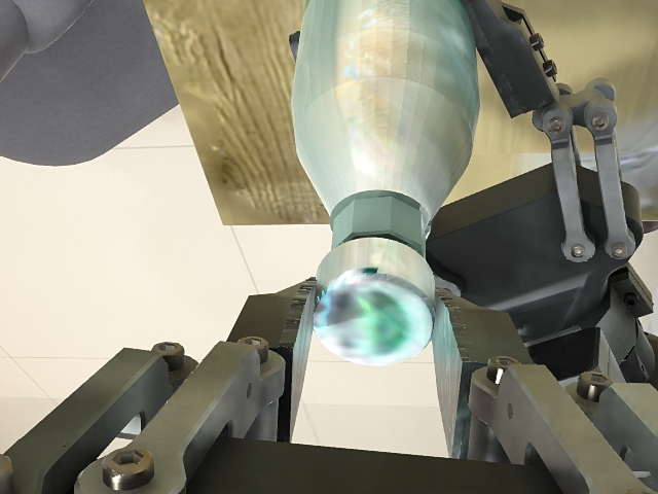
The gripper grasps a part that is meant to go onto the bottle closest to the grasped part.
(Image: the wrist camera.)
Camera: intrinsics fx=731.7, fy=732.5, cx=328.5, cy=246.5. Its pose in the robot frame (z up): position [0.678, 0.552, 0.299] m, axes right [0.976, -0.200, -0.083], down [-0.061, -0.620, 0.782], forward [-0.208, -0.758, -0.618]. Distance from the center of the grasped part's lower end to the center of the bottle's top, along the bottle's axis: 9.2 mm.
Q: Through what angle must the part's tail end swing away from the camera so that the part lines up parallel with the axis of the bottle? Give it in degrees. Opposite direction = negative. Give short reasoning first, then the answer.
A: Leading end at (374, 284)
10 mm back along its center line: (373, 311)
If it were straight, that would be at (372, 317)
The difference has a component of 5.1 px nearer to the camera
At about 2.27 px/mm, that's 5.1 / 2.27 = 2.2 mm
Its tail end leans asin(2.2 / 10) = 13° that way, so its leading end points further from the camera
Final answer: +13

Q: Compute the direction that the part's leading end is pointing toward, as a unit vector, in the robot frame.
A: [-0.04, -0.22, -0.97]

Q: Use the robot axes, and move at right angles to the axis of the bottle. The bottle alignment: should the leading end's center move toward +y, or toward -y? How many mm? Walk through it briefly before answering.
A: Move to the right ≈ 0.7 mm, along [0.98, -0.18, 0.00]
Move further from the camera ≈ 1.9 mm, along [-0.18, -0.98, 0.00]
y: 0.7 × -0.18 + 1.9 × -0.98 = -2.0 mm
Final answer: -y, 2.0 mm

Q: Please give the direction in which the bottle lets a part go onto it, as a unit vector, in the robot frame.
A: [0.00, 0.00, -1.00]

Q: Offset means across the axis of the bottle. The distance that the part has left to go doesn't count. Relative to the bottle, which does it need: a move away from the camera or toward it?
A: away

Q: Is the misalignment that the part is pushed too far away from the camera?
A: No

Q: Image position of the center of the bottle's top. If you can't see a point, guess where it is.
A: (378, 259)

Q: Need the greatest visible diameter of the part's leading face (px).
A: 119 px

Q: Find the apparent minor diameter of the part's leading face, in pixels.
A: 90 px

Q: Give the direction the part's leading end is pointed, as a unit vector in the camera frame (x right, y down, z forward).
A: [0.08, -0.62, 0.78]

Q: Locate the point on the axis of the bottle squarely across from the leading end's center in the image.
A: (377, 288)

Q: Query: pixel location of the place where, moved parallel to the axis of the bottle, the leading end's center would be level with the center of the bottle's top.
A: (376, 255)
